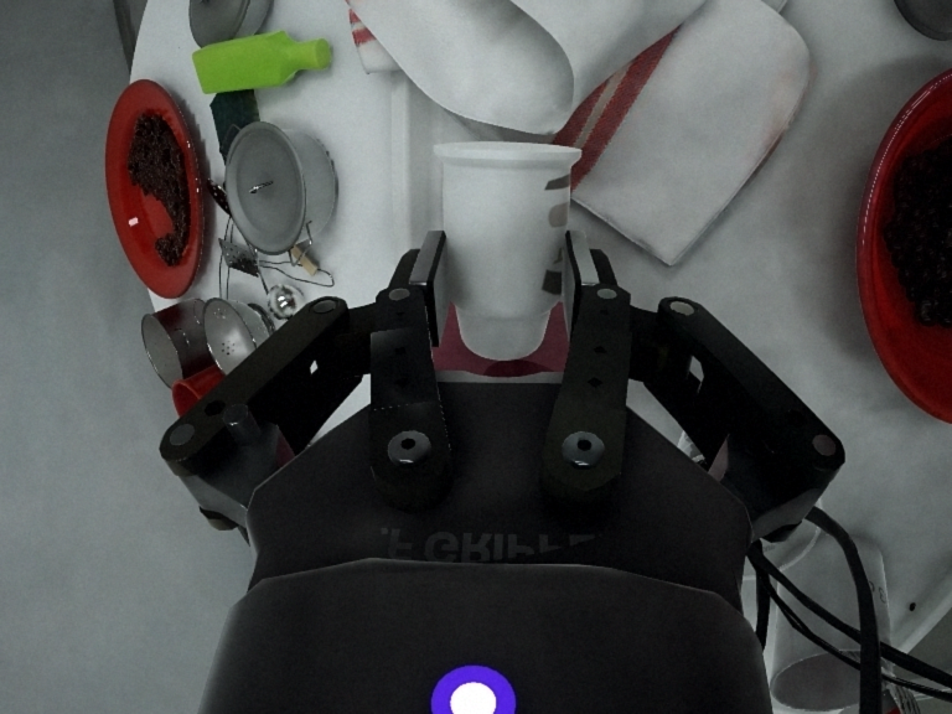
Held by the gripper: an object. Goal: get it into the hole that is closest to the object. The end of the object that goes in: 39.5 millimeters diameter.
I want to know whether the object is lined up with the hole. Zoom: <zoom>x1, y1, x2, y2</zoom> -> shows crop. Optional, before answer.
<zoom>190, 0, 710, 520</zoom>
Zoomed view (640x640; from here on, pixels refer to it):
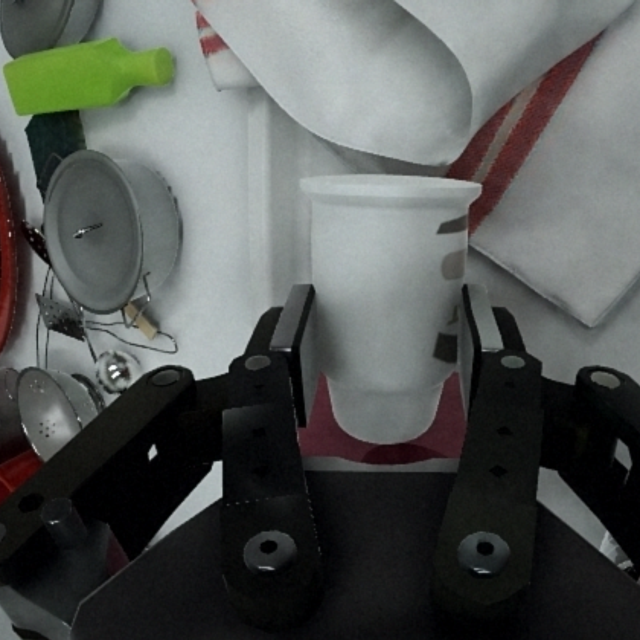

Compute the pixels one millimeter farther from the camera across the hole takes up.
1.7

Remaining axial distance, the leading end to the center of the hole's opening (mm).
26 mm

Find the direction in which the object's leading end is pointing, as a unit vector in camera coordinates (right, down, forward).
[-0.01, 0.88, 0.48]

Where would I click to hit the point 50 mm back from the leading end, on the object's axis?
(388, 258)

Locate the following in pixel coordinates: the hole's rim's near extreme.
(408, 518)

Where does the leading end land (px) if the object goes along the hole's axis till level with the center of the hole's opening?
(362, 493)

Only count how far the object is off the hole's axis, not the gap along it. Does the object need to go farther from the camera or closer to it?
Farther from the camera, by 17 mm.

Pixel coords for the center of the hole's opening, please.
(420, 480)

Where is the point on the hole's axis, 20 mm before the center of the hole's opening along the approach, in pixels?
(438, 433)

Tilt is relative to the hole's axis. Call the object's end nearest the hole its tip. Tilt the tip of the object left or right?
Left

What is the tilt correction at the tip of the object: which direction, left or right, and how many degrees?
Left, 14°

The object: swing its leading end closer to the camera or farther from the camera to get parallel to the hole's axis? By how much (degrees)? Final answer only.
Farther, 3°

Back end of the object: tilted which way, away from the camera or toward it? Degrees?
Away from the camera, 3°

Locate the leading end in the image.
(383, 428)
